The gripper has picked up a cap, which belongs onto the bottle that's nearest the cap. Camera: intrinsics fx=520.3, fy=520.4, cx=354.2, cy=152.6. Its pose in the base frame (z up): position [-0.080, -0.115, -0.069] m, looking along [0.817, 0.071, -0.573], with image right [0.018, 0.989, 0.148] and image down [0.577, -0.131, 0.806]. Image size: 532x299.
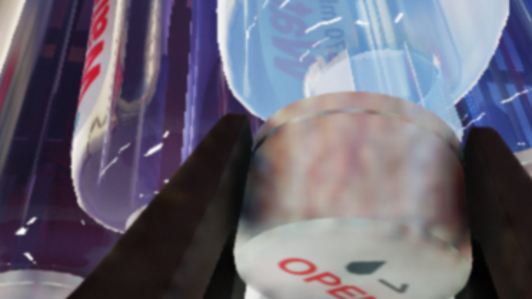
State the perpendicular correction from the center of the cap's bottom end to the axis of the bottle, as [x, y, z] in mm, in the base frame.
[8.6, 6.5, 0.0]
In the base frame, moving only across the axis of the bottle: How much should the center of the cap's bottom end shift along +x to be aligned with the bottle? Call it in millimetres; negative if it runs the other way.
8.6
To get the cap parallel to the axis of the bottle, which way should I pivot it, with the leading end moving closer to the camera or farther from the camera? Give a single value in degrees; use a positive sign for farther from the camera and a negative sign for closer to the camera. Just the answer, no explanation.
-3
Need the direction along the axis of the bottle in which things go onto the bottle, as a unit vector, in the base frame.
[0.00, 0.00, -1.00]
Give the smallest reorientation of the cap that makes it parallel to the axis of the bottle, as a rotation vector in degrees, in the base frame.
[-11, 2, 0]
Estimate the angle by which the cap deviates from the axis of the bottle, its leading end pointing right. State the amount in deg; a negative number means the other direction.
10
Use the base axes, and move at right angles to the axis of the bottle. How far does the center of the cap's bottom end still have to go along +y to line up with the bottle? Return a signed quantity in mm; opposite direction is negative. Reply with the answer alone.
6.5
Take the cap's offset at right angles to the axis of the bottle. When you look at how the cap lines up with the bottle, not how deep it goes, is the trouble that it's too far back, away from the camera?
No
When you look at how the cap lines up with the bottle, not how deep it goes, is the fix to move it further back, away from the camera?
Yes
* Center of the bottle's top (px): (389, 158)
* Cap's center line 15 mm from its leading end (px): (353, 249)
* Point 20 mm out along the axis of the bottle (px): (414, 264)
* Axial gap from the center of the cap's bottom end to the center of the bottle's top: 5.5 mm
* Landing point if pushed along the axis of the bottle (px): (352, 133)
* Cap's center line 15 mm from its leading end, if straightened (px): (373, 250)
